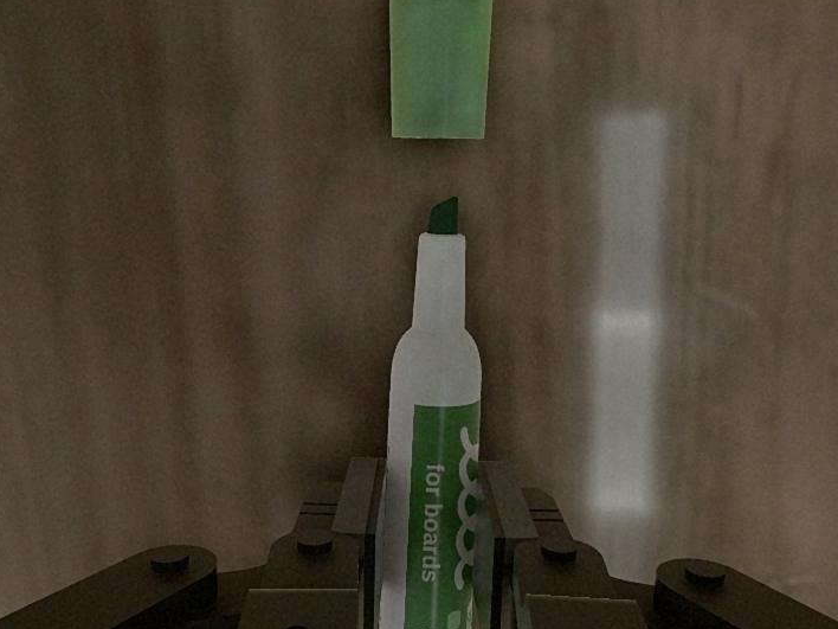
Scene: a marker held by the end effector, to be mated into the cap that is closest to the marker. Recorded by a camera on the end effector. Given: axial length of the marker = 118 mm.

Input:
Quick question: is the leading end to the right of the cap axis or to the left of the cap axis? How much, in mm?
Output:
2.1 mm right
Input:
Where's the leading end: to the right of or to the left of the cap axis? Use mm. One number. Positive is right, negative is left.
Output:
2.1
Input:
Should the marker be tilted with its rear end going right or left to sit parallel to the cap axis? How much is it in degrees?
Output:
1° right
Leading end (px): [448, 195]
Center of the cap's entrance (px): [437, 137]
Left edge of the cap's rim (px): [409, 137]
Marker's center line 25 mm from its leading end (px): [442, 339]
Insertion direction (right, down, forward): [0.02, -0.98, -0.22]
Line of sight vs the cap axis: 90°
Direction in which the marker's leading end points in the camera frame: [0.04, -0.98, -0.18]
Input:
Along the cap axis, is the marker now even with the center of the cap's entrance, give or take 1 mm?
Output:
No
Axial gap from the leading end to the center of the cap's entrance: 9.6 mm
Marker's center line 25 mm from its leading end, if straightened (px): [445, 338]
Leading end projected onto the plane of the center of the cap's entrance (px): [450, 138]
